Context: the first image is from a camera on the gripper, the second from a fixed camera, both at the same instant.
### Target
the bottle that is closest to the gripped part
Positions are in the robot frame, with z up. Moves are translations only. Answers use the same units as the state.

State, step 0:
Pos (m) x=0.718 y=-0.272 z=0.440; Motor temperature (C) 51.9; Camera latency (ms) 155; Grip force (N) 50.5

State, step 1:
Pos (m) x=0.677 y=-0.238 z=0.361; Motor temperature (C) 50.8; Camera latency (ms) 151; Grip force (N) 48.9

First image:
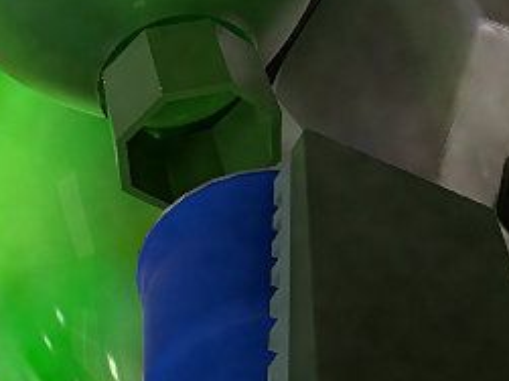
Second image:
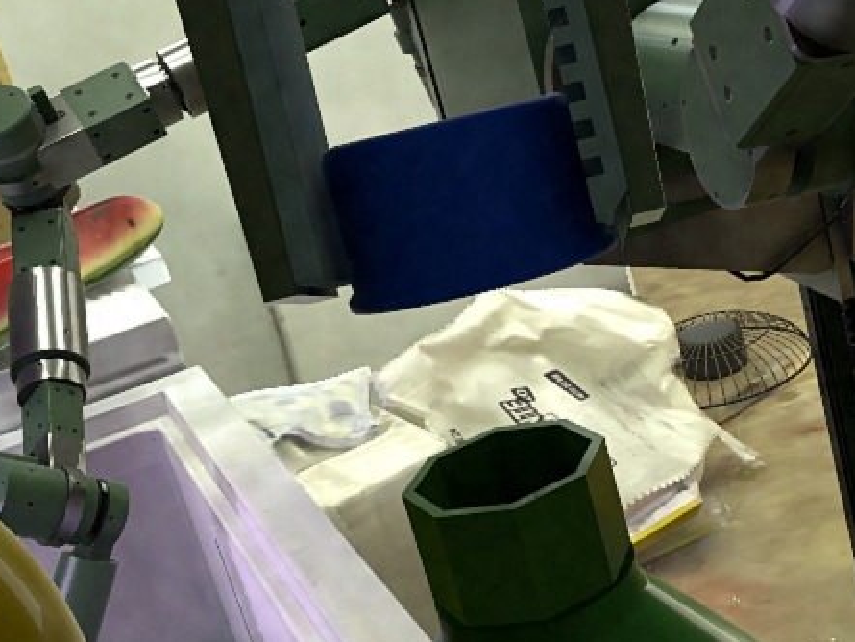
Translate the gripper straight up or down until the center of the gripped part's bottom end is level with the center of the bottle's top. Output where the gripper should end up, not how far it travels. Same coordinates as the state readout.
x=0.677 y=-0.238 z=0.337

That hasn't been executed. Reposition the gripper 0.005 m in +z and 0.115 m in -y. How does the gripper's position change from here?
x=0.000 y=-0.115 z=0.005

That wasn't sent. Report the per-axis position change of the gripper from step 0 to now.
x=-0.041 y=0.034 z=-0.079

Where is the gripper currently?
x=0.677 y=-0.238 z=0.361
